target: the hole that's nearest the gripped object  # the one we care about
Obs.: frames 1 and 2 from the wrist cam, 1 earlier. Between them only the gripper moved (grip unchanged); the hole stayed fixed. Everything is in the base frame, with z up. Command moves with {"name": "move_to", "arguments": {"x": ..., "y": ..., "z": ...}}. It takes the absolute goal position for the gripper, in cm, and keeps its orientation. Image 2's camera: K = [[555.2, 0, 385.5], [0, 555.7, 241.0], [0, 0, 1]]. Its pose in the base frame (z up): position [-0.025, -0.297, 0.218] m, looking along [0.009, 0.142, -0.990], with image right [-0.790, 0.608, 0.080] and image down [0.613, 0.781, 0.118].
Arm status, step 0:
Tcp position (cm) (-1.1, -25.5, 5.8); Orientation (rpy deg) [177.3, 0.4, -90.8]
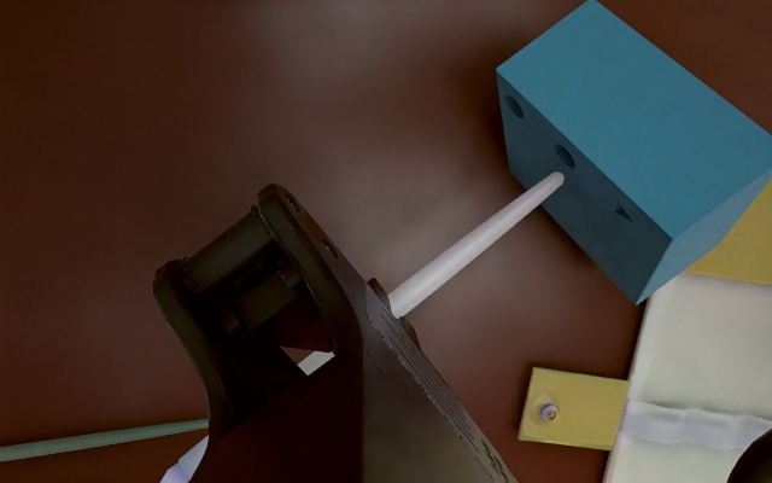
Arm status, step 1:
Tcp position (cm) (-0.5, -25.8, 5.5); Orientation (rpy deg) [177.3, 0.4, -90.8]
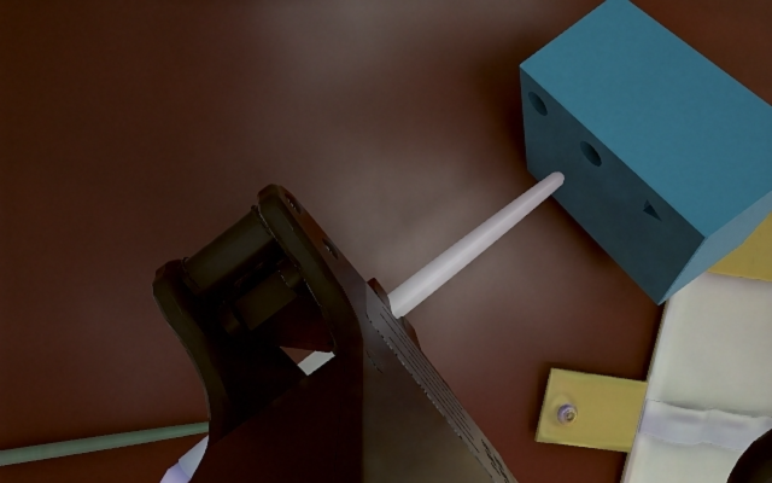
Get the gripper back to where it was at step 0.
{"name": "move_to", "arguments": {"x": -1.1, "y": -25.5, "z": 5.8}}
